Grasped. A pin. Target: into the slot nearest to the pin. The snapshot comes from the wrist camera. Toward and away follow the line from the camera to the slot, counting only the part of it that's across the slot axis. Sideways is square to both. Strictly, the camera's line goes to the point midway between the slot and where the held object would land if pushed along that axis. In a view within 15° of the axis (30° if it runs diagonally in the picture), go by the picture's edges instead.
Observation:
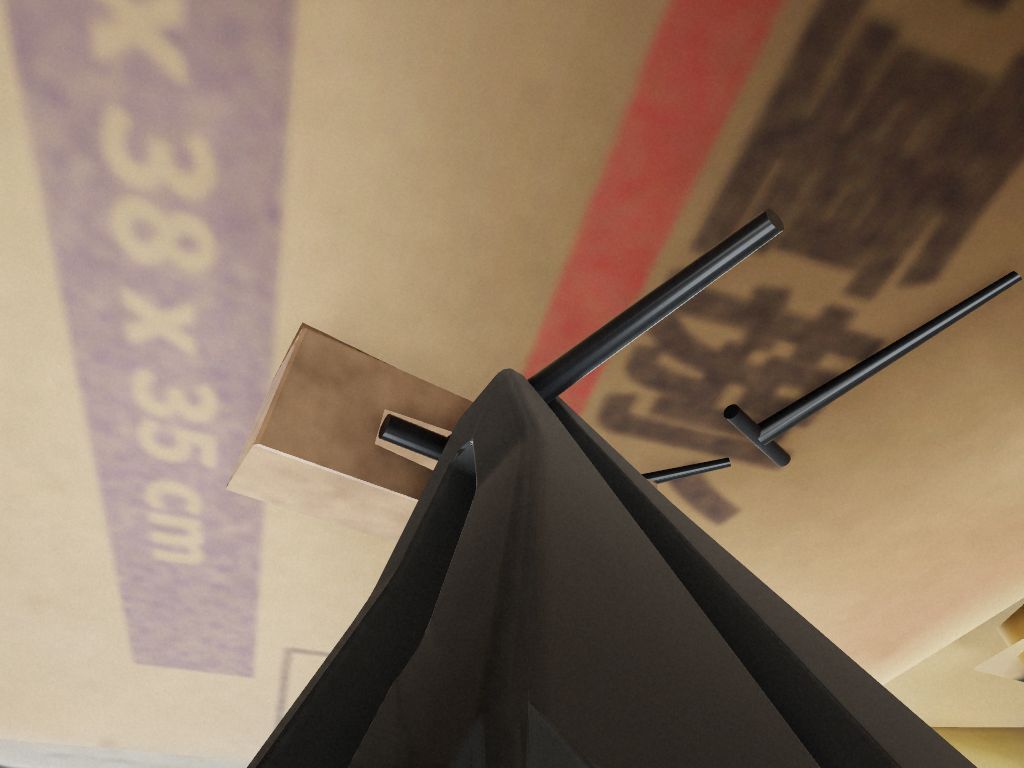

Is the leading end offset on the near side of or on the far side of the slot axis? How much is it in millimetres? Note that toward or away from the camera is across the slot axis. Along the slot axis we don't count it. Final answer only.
Near side, 2.0 mm
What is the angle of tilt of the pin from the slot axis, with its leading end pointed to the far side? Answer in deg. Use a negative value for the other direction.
0
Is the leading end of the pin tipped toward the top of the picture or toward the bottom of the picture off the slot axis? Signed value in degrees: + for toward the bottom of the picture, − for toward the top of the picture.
0
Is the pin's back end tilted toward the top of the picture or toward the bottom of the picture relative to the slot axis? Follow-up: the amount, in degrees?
0°
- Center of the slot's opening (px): (454, 455)
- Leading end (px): (446, 457)
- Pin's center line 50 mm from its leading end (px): (624, 328)
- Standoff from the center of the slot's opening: 0.4 mm
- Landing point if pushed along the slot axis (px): (445, 458)
